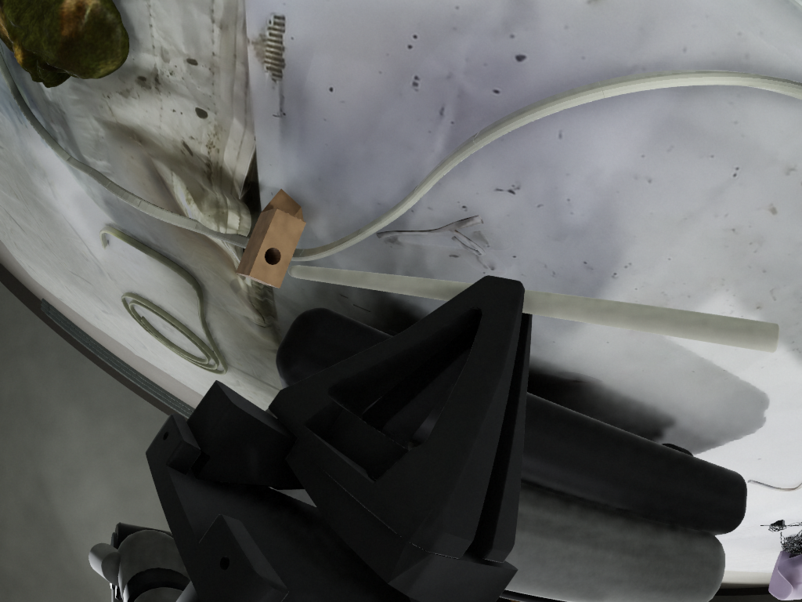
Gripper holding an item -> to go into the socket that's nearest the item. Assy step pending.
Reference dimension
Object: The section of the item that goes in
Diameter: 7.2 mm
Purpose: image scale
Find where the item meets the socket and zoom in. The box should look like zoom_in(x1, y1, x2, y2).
zoom_in(210, 220, 310, 320)
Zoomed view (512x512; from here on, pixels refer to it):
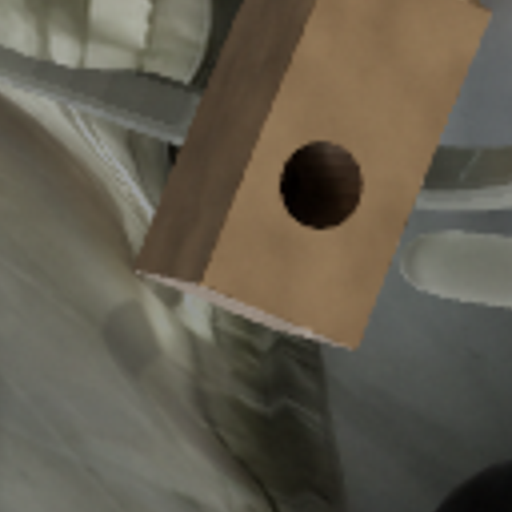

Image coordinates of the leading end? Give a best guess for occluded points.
(415, 260)

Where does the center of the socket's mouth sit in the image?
(321, 185)

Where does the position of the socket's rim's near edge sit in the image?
(279, 181)

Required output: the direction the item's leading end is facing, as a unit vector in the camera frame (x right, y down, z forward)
[-0.70, -0.12, 0.71]

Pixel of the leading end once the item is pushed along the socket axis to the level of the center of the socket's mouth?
(355, 253)

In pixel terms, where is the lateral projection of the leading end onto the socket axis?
(378, 187)

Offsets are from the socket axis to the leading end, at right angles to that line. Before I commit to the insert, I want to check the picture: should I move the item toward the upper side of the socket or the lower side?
Move it toward the upper side in the picture.

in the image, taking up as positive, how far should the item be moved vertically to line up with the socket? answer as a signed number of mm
+7.7 mm

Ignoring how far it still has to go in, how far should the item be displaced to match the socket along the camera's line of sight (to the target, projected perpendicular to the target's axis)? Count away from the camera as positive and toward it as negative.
-5.1 mm

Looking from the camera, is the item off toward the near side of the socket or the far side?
Far side

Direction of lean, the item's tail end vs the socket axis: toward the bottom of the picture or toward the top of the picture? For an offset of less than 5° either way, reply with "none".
none

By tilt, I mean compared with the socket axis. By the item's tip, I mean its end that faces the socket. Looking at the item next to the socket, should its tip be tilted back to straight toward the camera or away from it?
Its tip should be tilted back away from the camera.

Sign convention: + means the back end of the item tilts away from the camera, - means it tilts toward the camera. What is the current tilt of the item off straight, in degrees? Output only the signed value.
+9
